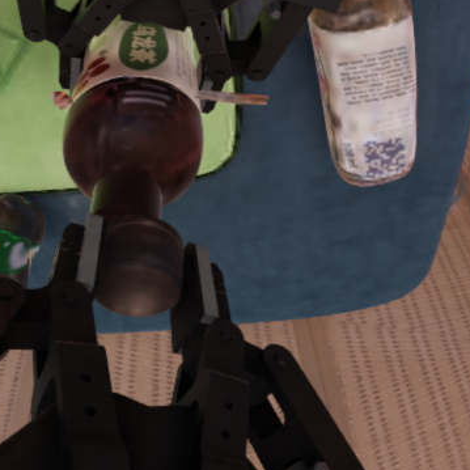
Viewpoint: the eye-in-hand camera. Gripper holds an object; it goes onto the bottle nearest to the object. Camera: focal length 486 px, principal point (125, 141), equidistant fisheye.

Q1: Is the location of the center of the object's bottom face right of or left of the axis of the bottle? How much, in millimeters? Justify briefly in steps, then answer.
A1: Leading end at (139, 244), bottle at (123, 231)
Gap along the axis ≈ 3.7 mm
Pushed straight on, it lands at (140, 237)
Its miss has a component of 17.2 px right
Scale that way ≈ 2.65 px/mm
Offset = 17.2 / 2.65 = 6.5 mm
Final answer: right, 6.5 mm
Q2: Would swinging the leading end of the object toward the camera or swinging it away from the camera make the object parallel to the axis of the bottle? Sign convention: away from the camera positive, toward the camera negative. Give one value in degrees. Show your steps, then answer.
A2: If it were straight, the object would be seen about 49° from end-on
It's seen about 49° from end-on
Its rear end leans 49 - 49 = 0°
Final answer: 0
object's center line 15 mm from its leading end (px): (136, 276)
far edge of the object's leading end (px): (136, 271)
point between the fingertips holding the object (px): (139, 259)
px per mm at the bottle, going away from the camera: 1.8
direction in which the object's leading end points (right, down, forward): [0.09, -0.60, 0.80]
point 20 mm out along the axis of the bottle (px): (119, 273)
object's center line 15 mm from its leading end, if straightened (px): (137, 276)
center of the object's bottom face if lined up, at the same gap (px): (122, 238)
